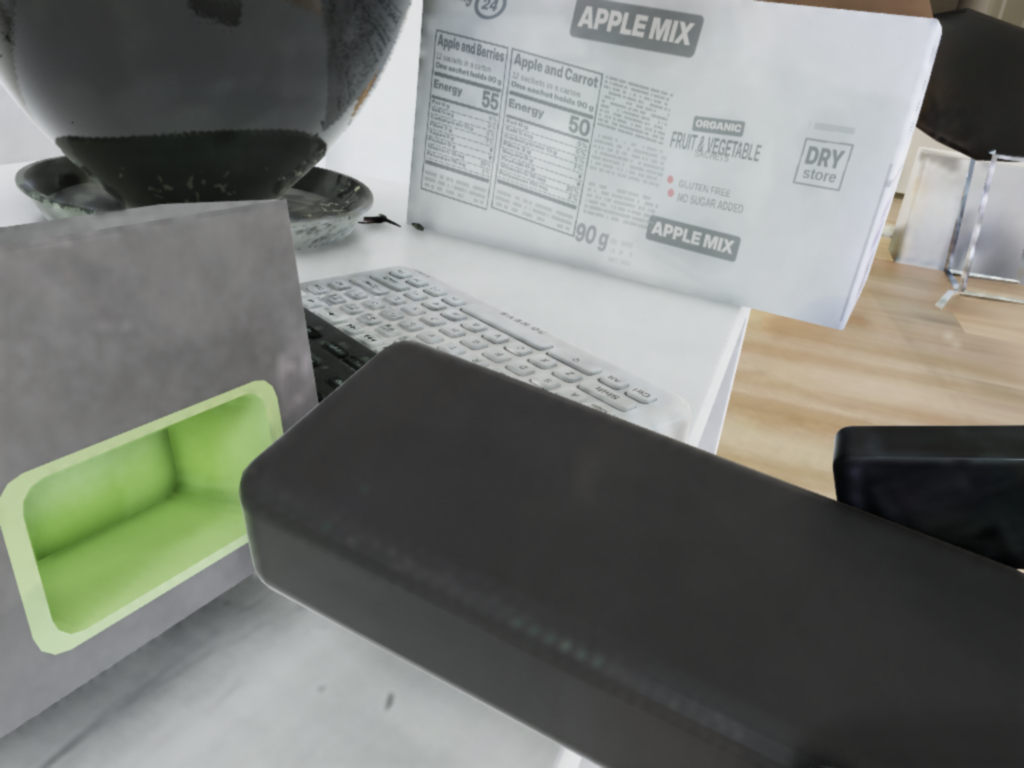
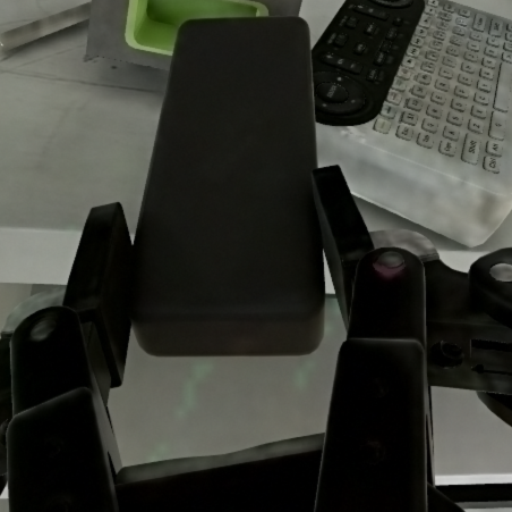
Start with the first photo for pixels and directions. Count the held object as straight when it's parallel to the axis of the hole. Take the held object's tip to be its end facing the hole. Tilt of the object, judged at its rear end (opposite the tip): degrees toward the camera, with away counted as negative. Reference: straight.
-10.9°
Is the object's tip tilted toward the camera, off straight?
Yes.
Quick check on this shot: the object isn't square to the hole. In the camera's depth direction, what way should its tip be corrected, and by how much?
Away from the camera, 10.9°
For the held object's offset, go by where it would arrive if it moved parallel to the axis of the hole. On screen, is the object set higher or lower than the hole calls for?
higher
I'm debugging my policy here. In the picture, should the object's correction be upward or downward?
Downward
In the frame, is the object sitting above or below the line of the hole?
Above
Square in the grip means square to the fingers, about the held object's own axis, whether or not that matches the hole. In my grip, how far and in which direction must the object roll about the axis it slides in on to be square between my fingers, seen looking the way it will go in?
3.1° counterclockwise
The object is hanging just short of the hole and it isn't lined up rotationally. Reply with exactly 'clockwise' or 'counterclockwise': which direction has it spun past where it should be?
counterclockwise
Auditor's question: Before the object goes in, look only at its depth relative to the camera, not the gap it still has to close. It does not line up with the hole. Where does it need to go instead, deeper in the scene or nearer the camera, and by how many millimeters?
Nearer the camera, 13.7 mm
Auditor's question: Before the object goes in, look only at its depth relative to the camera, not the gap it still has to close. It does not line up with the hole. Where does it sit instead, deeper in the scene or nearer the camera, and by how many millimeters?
Deeper in the scene, 13.7 mm
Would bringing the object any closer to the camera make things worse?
No
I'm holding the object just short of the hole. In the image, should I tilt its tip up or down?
Down
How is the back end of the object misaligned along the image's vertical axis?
Tilted down
